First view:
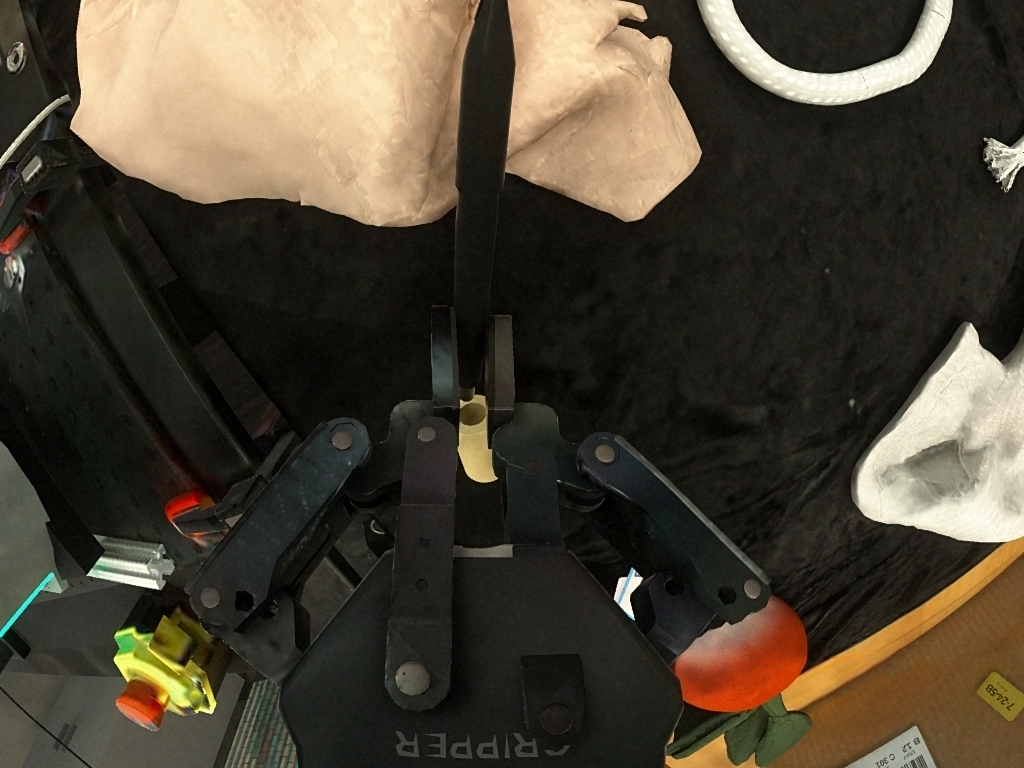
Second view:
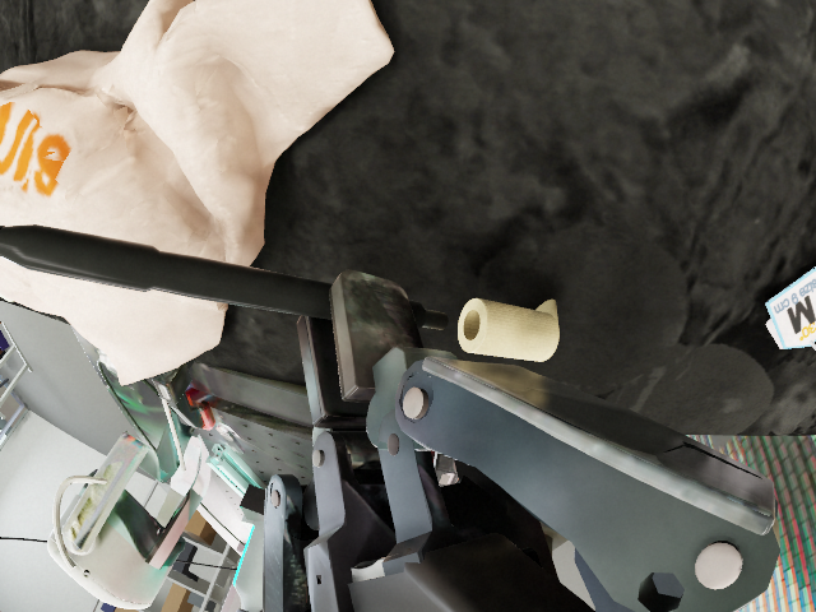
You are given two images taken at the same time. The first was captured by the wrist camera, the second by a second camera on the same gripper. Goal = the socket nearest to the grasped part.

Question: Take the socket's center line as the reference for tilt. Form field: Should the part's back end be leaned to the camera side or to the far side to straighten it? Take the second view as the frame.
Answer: The back end should be leaned 17.1° to the far side.
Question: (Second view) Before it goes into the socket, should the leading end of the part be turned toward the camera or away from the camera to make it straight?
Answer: toward
